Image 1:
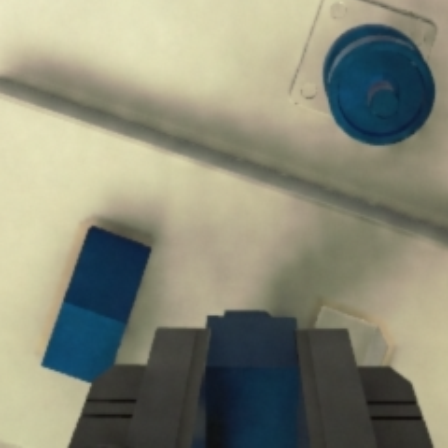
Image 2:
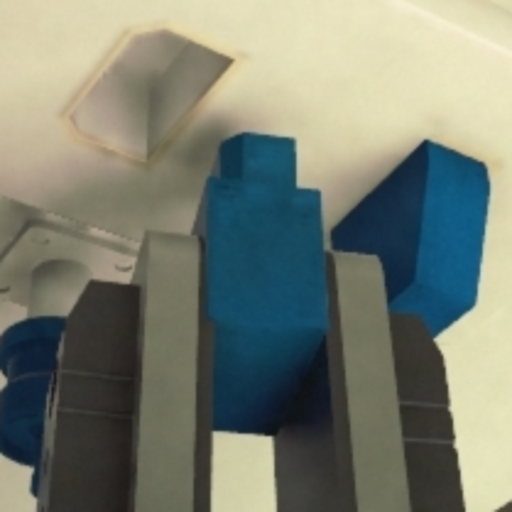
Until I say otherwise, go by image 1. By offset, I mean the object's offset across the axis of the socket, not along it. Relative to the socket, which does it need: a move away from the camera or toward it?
away
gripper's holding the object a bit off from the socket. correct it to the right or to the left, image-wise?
to the right
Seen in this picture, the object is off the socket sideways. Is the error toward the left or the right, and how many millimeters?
Toward the left, 11.7 mm
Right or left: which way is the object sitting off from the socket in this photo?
left
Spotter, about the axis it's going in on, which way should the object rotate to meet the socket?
Clockwise
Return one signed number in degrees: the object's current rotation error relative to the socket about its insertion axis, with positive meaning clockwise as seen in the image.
-19
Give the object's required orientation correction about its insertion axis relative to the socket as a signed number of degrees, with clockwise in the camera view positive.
19°
